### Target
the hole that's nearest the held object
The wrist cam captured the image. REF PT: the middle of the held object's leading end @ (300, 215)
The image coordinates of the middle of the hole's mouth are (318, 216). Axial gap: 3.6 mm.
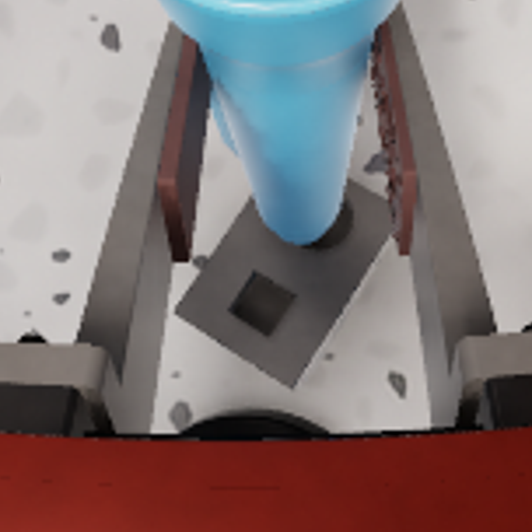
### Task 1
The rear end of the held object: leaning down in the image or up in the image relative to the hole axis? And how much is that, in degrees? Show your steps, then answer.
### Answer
Leading end at (300, 215)
50 mm back along its center line: (297, 174)
If it were straight, that would be at (294, 176)
The difference has a component of 1.9 px up in the image
At about 3.04 px/mm, that's 1.9 / 3.04 = 0.6 mm
Its rear end leans asin(0.6 / 50) = 1° that way, so its leading end points down in the image
Answer: 1° up
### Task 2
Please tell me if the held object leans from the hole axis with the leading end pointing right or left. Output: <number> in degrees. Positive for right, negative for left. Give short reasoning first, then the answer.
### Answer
Leading end at (300, 215)
50 mm back along its center line: (297, 174)
If it were straight, that would be at (294, 176)
The difference has a component of 2.9 px right
At about 3.18 px/mm, that's 2.9 / 3.18 = 0.9 mm
Its rear end leans asin(0.9 / 50) = 1° that way, so its leading end points left
Answer: -1
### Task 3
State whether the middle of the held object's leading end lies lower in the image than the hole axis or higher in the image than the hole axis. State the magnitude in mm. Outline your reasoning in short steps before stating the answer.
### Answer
Leading end at (300, 215), hole at (318, 216)
Gap along the axis ≈ 3.6 mm
Pushed straight in, it lands at (300, 217)
Its miss has a component of 0.8 px down in the image
Scale that way ≈ 2.58 px/mm
Offset = 0.8 / 2.58 = 0.3 mm
Answer: 0.3 mm lower
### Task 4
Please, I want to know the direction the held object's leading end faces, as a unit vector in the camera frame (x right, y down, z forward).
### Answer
[0.07, 0.40, 0.92]
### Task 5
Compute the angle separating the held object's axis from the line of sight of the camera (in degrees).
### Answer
15
